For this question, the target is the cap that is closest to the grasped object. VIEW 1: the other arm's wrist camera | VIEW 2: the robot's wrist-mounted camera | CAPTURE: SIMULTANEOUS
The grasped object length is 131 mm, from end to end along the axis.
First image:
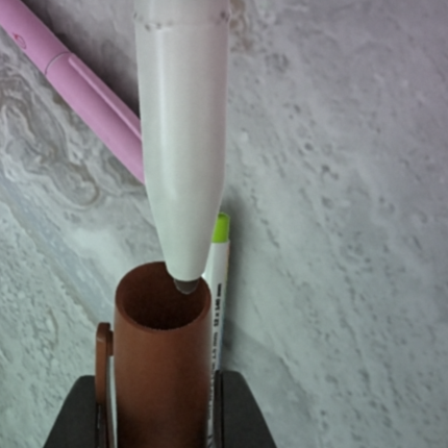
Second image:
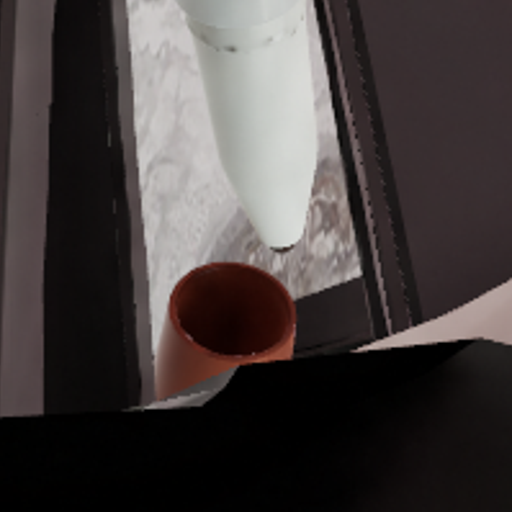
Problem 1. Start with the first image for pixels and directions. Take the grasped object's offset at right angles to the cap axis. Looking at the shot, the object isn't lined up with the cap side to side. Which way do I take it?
Left
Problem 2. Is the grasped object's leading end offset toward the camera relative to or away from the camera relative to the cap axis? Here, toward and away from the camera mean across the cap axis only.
Toward
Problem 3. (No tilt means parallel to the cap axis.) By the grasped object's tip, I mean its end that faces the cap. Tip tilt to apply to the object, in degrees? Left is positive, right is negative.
+2°
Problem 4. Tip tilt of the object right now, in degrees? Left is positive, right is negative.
-2°
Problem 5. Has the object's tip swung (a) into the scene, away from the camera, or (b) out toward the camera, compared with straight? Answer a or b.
b
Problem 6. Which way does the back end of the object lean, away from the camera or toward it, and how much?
Away from the camera, 14 degrees.
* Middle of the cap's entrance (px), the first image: (163, 295)
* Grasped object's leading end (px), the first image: (186, 291)
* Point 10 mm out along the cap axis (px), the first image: (163, 228)
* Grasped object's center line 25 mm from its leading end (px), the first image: (182, 55)
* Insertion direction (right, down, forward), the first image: [0.02, 0.83, 0.56]
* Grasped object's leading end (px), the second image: (283, 249)
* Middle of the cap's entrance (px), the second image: (232, 309)
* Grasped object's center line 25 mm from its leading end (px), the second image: (250, 42)
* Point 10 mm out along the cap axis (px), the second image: (248, 230)
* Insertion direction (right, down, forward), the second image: [-0.14, 0.67, 0.72]
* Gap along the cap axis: 0.5 cm
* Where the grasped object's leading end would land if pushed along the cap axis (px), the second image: (275, 286)
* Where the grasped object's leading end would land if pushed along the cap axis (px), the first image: (185, 323)
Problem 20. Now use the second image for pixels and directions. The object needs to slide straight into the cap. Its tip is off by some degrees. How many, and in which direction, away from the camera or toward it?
6 degrees, away from the camera.
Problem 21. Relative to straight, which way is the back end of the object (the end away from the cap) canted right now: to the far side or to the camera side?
Camera side
